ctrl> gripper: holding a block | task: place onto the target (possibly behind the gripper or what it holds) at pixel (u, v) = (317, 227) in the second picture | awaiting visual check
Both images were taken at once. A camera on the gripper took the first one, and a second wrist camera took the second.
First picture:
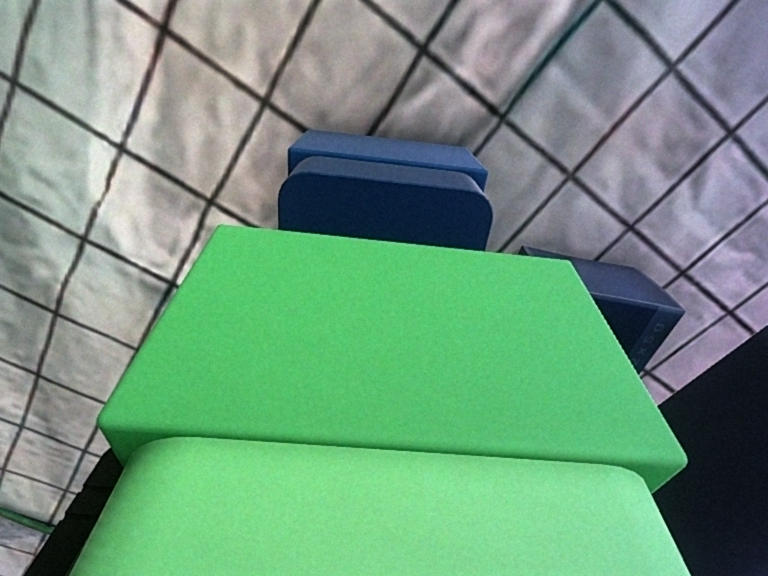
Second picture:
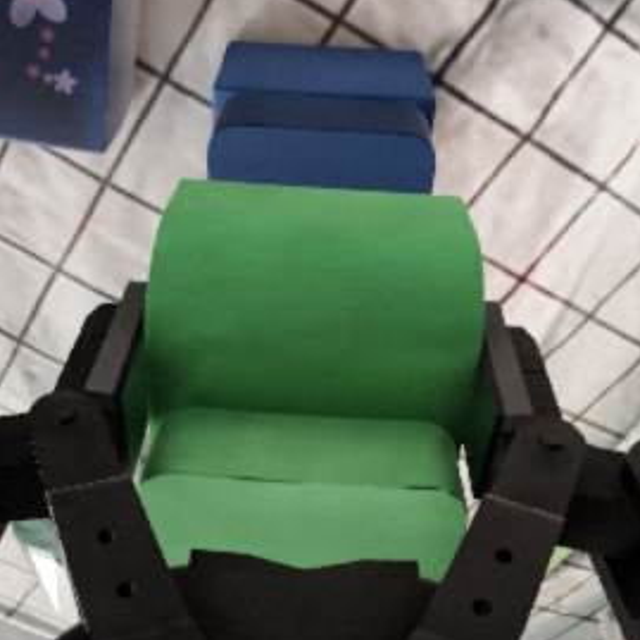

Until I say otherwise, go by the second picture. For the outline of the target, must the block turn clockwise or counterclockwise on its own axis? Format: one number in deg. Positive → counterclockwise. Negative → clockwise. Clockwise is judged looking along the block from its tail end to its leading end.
0

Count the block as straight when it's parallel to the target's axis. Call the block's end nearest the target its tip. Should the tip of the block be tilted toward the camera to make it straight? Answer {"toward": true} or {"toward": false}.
{"toward": true}

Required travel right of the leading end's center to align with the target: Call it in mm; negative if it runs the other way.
0.5
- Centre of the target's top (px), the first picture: (378, 279)
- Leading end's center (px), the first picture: (379, 358)
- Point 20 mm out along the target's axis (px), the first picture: (378, 316)
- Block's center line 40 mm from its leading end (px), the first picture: (375, 569)
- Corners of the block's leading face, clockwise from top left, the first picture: (216, 222), (572, 259), (478, 441), (250, 425)
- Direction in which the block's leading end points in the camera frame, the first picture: [0.01, -0.64, 0.77]
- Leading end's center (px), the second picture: (312, 312)
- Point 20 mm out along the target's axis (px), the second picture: (315, 272)
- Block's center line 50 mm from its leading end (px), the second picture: (306, 450)
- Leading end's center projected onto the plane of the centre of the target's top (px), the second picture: (315, 226)
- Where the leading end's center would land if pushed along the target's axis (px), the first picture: (380, 280)

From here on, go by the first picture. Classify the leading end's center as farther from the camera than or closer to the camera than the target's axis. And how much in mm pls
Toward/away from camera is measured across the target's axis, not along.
Farther, 0.4 mm

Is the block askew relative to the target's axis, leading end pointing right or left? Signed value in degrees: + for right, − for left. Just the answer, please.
0
